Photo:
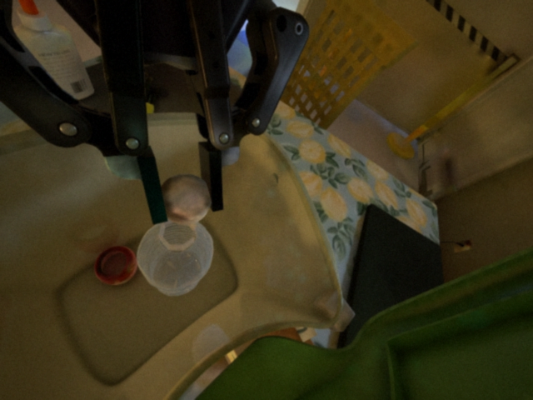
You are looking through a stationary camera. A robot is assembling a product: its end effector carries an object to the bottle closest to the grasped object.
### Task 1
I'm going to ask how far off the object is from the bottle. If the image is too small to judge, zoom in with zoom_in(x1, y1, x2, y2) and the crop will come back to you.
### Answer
zoom_in(130, 160, 250, 280)
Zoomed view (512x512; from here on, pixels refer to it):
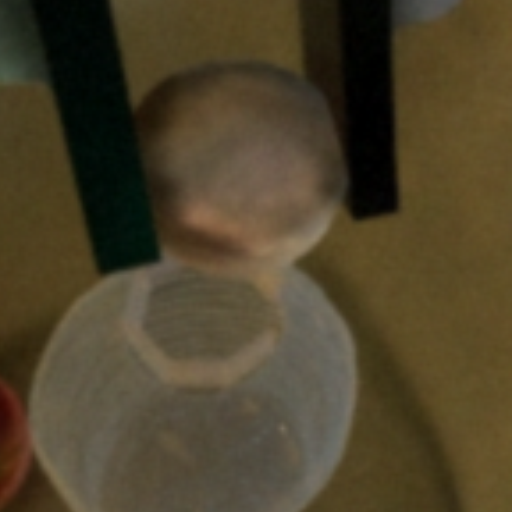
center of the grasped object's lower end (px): (237, 184)
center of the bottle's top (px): (206, 301)
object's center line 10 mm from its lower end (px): (241, 159)
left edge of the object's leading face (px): (127, 182)
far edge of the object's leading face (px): (238, 95)
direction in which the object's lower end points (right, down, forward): [-0.39, 0.35, 0.85]
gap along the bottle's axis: 16.6 mm
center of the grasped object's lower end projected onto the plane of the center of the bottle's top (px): (235, 228)
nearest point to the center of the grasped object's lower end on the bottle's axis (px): (205, 262)

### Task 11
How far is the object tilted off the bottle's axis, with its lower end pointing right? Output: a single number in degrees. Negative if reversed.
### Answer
-2

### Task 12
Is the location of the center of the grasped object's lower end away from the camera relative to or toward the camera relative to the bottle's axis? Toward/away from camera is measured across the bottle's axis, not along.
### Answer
away

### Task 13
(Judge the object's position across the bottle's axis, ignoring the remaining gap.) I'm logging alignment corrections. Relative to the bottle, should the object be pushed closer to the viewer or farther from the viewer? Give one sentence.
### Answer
It should be pushed closer to the viewer.
